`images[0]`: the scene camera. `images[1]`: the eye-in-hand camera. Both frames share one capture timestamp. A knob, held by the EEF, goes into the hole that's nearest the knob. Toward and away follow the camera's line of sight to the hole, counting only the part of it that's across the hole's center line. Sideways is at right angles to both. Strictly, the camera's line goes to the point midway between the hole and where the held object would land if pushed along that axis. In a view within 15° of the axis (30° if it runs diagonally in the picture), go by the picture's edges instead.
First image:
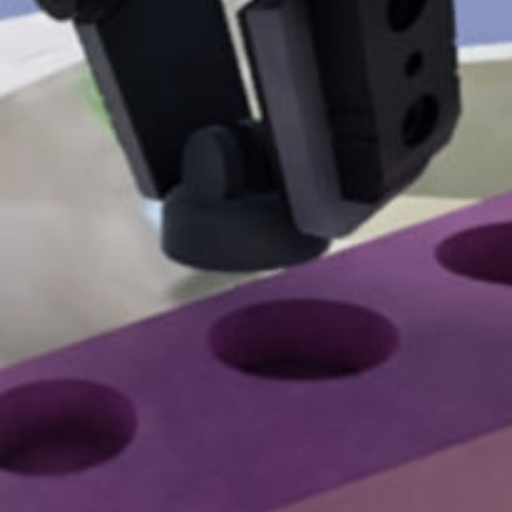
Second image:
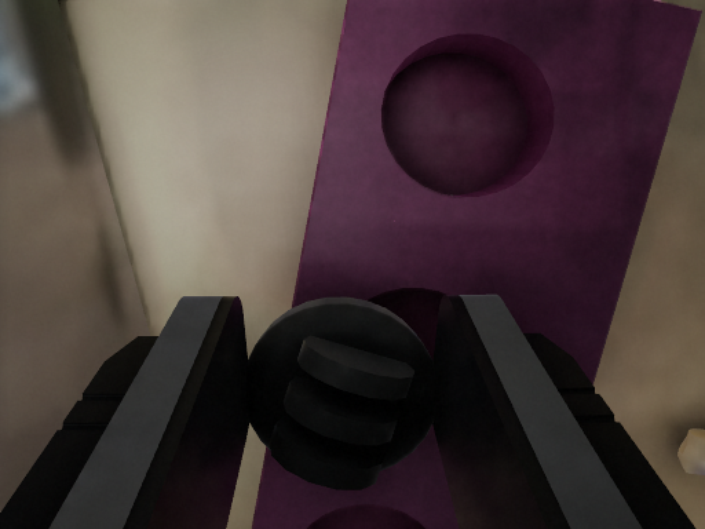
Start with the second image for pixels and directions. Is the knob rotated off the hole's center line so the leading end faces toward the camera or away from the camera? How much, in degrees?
5 degrees away

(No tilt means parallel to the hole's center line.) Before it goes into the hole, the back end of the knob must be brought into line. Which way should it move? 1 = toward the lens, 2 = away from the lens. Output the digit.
2

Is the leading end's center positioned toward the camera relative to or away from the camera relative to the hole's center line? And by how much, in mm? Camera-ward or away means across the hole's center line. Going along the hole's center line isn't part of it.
4.8 mm toward
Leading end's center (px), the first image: (241,246)
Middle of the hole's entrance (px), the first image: (296,336)
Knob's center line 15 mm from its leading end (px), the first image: (247,158)
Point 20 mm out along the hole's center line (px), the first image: (299,221)
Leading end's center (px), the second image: (340,375)
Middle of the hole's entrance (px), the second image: (413,358)
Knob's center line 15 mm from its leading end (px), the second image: (342,410)
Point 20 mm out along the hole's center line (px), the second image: (433,407)
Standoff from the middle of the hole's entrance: 12.6 mm
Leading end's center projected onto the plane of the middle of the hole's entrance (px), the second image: (341,348)
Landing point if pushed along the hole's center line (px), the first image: (242,311)

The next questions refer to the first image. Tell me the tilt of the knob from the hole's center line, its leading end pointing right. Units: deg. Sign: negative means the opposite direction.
-4

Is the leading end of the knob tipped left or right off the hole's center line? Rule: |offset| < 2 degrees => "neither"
Left
